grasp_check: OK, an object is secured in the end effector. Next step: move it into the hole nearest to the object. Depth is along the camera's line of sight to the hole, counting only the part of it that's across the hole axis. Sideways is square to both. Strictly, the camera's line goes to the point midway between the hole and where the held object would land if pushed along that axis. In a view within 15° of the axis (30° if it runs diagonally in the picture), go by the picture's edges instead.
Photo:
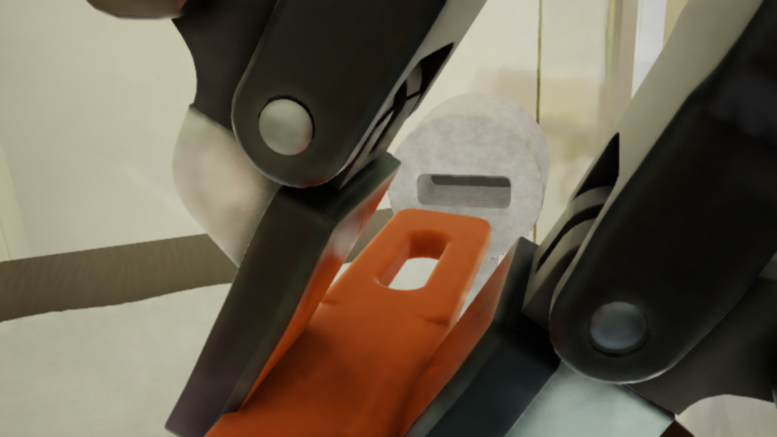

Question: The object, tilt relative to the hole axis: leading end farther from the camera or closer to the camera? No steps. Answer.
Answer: Farther
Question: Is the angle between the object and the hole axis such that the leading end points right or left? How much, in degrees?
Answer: Right, 1.5 degrees
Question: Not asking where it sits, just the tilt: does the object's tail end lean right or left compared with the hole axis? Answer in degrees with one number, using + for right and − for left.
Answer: -1.5
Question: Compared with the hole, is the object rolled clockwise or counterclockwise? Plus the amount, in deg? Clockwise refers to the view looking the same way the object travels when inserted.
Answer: Clockwise, 5.3 degrees
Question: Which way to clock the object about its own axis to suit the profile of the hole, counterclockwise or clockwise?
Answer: Counterclockwise
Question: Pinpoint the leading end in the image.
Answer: (445, 223)
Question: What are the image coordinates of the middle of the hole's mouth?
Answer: (463, 191)
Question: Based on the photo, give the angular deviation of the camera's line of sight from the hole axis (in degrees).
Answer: 21.0 degrees
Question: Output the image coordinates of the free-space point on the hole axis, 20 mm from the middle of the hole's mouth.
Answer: (447, 221)
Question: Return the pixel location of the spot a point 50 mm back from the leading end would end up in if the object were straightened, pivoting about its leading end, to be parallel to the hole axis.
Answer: (380, 347)
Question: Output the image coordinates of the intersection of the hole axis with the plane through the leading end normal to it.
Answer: (446, 223)
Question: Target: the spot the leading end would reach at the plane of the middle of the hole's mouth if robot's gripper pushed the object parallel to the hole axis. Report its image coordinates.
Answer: (462, 191)
